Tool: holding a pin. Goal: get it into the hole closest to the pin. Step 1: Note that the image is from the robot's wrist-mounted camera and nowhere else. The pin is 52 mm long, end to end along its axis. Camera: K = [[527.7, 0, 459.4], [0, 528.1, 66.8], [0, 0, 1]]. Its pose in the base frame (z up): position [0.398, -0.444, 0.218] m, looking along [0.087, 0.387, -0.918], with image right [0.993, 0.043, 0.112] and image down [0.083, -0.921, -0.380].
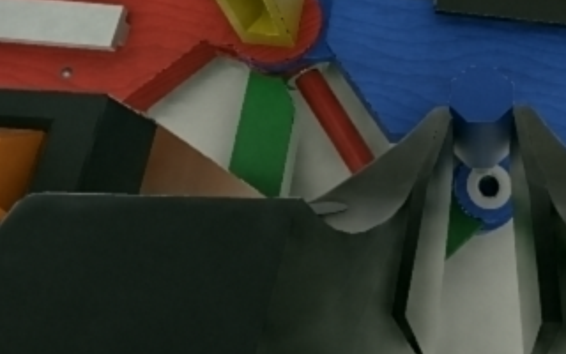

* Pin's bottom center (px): [481, 171]
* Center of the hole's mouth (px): [489, 185]
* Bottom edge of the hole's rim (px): [489, 198]
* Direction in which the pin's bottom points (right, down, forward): [0.03, 0.54, 0.84]

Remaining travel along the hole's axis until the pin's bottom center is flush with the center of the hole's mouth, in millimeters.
Unclear from nearly end-on: roughly 8 to 28 mm. A side view would help.
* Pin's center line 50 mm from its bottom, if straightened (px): [511, 131]
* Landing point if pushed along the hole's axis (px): [476, 177]

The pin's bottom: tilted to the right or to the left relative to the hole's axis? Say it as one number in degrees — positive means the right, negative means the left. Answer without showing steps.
8

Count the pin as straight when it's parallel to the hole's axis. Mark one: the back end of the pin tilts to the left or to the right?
left

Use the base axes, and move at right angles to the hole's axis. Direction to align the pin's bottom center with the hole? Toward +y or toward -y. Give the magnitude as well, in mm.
-y, 2 mm

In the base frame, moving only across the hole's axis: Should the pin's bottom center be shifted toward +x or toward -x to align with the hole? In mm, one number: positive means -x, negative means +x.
-5

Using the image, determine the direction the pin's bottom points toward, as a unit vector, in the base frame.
[0.15, -0.17, -0.97]

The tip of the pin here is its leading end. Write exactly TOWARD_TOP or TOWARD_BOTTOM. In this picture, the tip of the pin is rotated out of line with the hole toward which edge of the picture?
TOWARD_BOTTOM

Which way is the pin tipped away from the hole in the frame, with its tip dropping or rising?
dropping

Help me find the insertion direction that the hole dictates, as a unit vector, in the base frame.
[0.00, 0.00, -1.00]

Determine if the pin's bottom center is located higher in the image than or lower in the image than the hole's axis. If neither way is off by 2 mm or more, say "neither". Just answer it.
Higher

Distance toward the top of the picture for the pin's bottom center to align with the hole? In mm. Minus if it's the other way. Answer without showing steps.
-3
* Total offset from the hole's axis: 5 mm
